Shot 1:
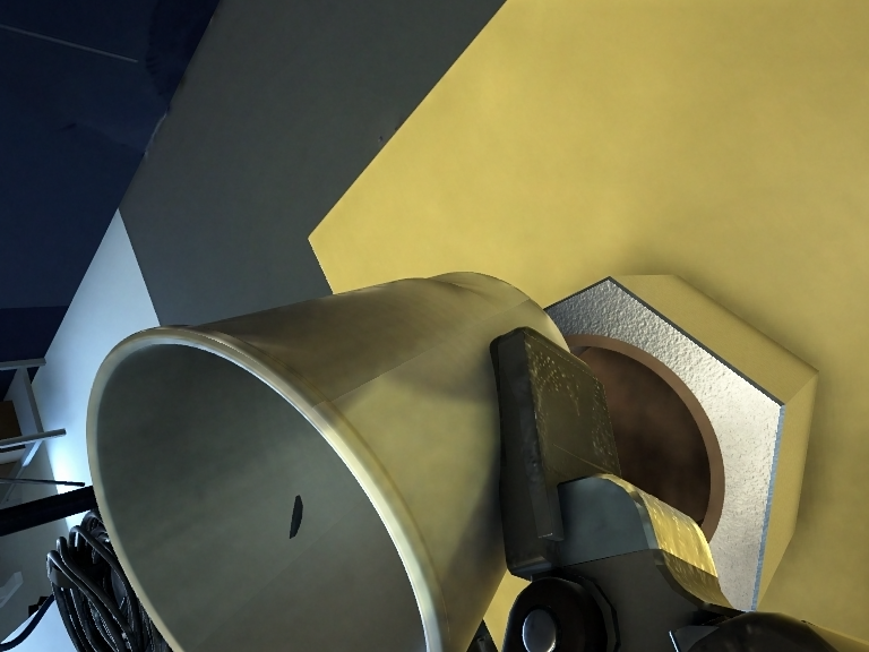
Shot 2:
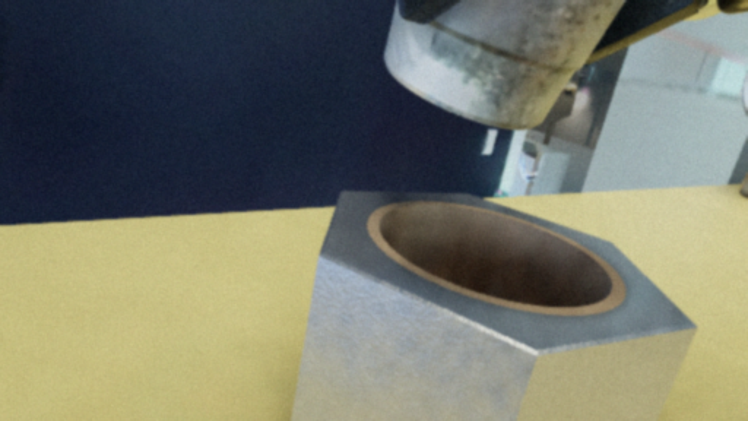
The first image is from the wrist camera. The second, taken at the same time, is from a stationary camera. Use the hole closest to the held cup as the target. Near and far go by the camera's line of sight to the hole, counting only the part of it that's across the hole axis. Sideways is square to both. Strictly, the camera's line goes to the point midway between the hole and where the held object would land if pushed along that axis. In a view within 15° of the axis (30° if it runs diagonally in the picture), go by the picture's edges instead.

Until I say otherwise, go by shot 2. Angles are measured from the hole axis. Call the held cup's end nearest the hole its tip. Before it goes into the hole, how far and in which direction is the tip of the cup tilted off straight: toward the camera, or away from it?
9.9° away from the camera
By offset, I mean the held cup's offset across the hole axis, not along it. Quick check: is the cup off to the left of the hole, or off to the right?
It's off to the left.
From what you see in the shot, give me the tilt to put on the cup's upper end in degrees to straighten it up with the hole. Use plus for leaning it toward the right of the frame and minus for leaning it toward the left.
-10.7°
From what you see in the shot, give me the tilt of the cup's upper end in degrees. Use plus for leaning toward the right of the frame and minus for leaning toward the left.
10.7°
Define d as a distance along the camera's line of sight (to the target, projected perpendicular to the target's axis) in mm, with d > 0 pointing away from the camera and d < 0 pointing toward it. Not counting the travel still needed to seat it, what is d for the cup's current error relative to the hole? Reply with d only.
23
